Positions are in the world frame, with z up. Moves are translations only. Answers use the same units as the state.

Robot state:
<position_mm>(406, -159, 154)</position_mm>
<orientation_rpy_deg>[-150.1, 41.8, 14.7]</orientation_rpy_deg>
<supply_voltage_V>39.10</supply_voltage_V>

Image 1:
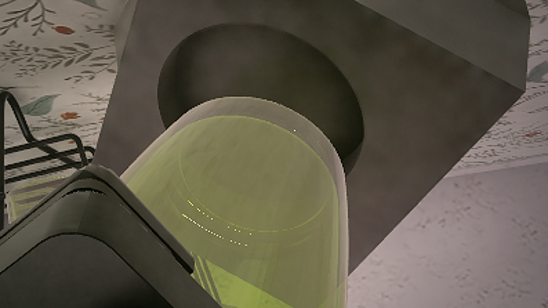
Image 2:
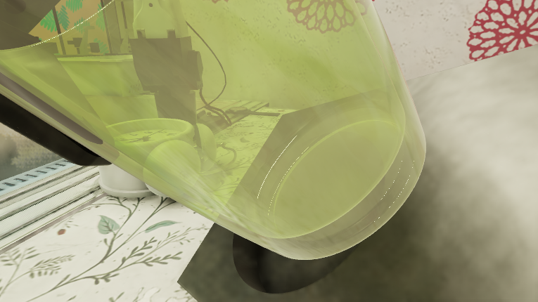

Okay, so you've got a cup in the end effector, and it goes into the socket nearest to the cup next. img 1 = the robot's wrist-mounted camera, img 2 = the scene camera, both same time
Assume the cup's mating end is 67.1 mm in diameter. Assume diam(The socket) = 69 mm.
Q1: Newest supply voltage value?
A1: 39.10 V
